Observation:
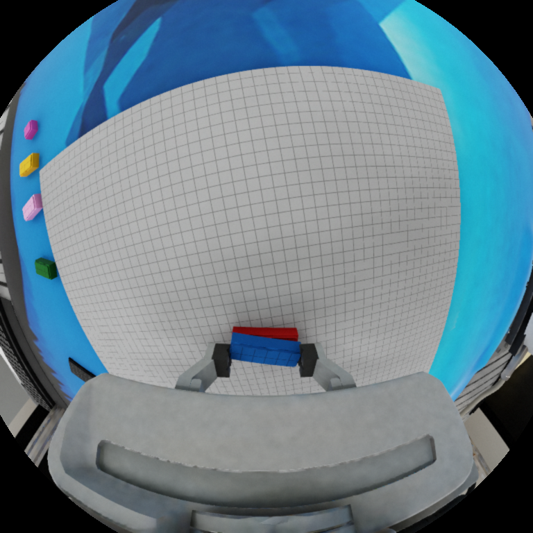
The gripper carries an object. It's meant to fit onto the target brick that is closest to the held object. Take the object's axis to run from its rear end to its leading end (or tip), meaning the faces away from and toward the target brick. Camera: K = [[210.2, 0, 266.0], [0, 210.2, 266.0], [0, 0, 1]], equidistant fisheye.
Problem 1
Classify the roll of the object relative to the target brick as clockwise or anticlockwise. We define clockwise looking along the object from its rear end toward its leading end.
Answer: Clockwise
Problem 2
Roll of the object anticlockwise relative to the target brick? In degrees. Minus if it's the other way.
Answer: -10
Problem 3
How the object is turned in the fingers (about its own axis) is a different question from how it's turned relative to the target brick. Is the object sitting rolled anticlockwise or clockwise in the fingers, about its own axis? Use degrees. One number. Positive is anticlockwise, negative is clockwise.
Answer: -12
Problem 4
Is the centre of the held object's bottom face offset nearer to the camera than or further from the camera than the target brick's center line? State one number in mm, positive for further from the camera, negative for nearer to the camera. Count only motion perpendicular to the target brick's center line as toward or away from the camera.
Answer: -2.8
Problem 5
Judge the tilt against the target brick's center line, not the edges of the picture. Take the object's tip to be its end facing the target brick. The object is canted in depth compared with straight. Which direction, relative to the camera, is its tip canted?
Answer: Toward the camera
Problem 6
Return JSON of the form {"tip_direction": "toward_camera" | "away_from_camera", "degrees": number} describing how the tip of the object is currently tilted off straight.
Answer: {"tip_direction": "toward_camera", "degrees": 4}
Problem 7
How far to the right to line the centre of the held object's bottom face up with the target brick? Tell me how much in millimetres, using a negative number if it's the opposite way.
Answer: -0.1
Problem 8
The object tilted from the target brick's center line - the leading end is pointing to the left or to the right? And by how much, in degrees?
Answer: 0°
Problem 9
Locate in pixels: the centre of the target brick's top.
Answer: [264, 345]
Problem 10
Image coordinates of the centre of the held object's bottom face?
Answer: [265, 345]
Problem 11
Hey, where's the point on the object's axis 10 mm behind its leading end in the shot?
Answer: [265, 355]
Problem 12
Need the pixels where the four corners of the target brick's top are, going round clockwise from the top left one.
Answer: [232, 336], [297, 337], [295, 352], [233, 351]
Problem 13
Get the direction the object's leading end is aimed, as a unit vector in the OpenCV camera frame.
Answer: [-0.03, -0.38, 0.92]
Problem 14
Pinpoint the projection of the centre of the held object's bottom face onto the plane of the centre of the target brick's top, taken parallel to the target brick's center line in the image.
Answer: [264, 342]
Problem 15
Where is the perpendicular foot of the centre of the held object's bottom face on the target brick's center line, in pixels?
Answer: [265, 348]
